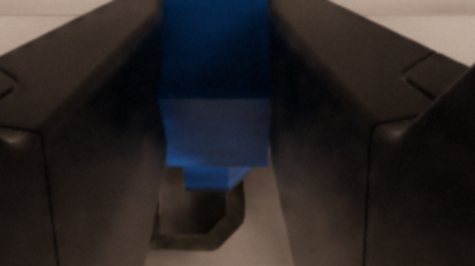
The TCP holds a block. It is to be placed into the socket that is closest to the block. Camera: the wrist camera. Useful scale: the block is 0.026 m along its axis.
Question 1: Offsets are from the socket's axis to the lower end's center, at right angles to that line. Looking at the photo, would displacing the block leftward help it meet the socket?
Yes
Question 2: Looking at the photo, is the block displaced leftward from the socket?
No
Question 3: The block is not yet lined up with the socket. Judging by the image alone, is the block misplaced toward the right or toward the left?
Toward the right
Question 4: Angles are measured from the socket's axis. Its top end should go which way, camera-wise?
Toward the camera.
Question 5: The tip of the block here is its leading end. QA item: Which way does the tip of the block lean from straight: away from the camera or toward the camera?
The tip leans 9° toward the camera.
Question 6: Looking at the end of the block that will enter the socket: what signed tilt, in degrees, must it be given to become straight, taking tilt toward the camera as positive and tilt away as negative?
-9°
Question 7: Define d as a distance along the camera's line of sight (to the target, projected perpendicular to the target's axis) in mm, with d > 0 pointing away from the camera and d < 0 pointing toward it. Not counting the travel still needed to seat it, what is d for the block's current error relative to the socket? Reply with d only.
3
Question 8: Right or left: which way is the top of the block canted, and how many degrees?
Left, 5 degrees
